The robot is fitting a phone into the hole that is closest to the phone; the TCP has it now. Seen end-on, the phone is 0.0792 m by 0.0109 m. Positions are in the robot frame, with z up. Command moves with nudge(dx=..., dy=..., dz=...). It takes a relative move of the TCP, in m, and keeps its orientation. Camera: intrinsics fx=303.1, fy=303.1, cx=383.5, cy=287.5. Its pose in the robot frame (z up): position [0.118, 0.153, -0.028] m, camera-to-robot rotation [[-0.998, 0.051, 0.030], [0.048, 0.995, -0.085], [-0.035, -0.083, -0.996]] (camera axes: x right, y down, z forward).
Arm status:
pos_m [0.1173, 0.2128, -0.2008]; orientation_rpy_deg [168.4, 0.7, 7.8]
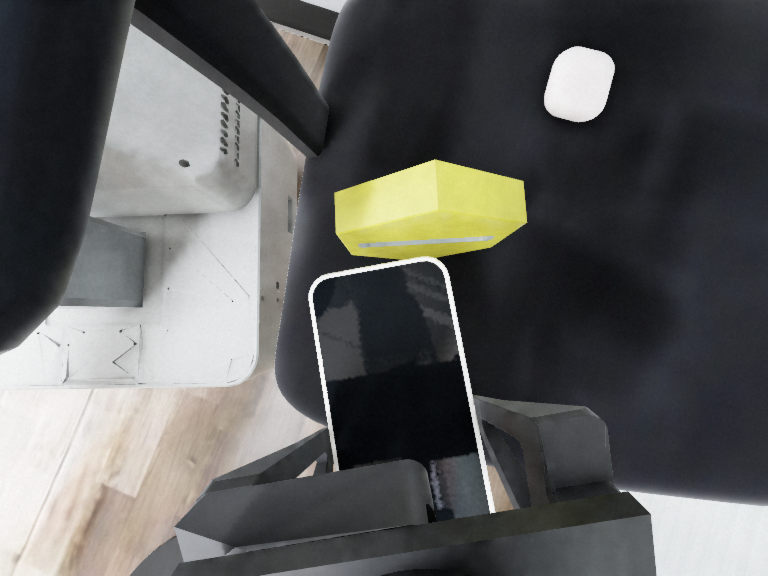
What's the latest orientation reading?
[168.4, 0.7, 7.8]
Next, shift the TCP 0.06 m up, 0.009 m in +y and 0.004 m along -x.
nudge(dx=-0.0040, dy=0.0090, dz=0.0600)
